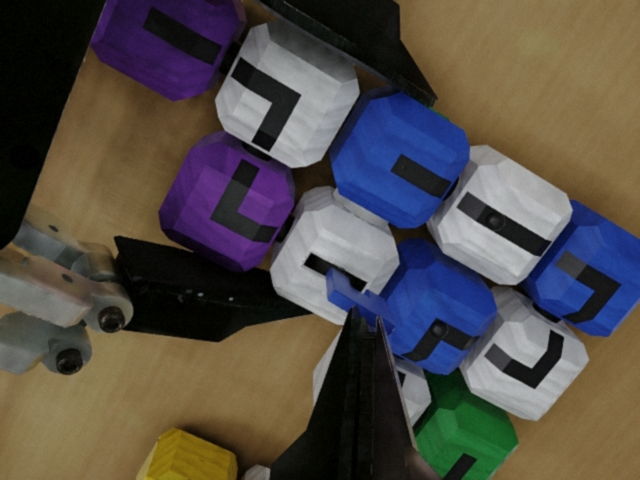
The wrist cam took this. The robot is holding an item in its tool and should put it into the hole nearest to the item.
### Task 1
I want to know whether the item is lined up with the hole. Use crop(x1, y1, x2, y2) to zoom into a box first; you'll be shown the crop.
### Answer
crop(230, 210, 420, 400)
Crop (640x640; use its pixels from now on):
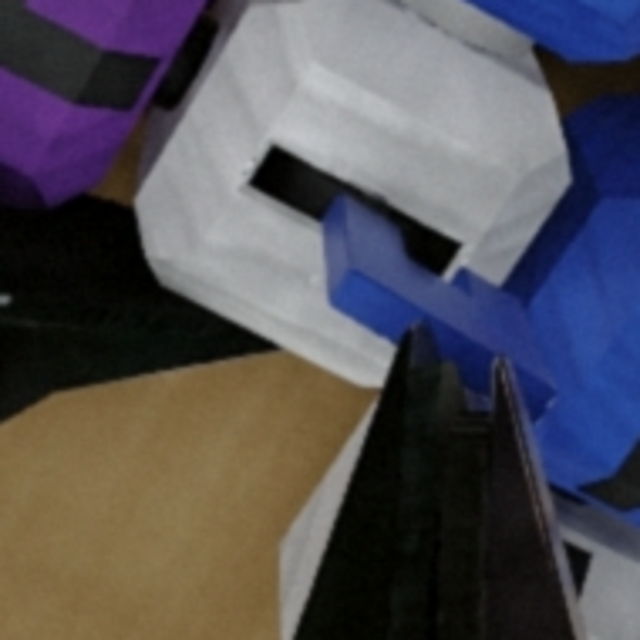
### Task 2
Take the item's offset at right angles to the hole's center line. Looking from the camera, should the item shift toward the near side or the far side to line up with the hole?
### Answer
Near side
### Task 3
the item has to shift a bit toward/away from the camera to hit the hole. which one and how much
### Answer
toward, 3.2 mm
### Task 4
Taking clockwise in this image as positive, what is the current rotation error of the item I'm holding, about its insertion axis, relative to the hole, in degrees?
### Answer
+2.0°
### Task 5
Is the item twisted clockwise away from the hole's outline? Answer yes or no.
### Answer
Yes
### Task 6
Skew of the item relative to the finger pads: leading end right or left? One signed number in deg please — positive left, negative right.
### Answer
14.6
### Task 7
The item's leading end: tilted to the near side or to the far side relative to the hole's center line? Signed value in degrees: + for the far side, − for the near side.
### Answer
8.4
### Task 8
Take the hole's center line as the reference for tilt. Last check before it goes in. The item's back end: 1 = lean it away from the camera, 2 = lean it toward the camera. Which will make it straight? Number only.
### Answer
1
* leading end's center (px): (417, 251)
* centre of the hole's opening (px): (355, 217)
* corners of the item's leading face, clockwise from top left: (340, 189), (508, 290), (493, 313), (326, 212)
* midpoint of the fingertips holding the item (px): (465, 325)
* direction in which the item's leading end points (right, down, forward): [-0.01, -0.20, 0.98]
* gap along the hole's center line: 1.1 mm
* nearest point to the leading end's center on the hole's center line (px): (356, 223)
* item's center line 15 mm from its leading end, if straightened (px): (436, 343)
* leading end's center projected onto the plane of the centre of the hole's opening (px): (416, 245)
